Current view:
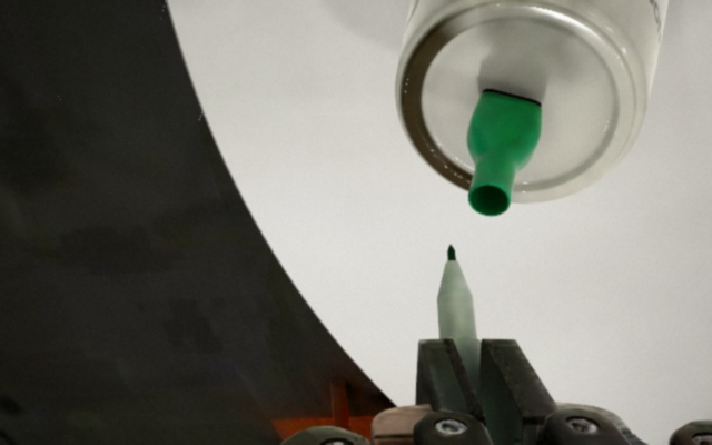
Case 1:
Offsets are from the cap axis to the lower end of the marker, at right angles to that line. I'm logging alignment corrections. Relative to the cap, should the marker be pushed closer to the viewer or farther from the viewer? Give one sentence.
It should be pushed closer to the viewer.

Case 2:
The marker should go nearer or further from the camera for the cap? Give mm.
Nearer, 1.3 mm.

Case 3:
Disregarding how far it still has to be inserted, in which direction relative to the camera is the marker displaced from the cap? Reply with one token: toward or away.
away

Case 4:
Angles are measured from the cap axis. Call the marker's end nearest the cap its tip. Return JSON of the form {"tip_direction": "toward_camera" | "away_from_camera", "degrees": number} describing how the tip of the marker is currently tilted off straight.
{"tip_direction": "toward_camera", "degrees": 24}

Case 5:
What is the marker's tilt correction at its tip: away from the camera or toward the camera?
The tip needs 24° away from the camera.

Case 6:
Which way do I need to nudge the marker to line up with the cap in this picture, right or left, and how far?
Right, 6.7 mm

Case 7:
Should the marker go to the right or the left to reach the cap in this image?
The right

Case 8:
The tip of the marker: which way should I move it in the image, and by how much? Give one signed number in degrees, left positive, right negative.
-17°
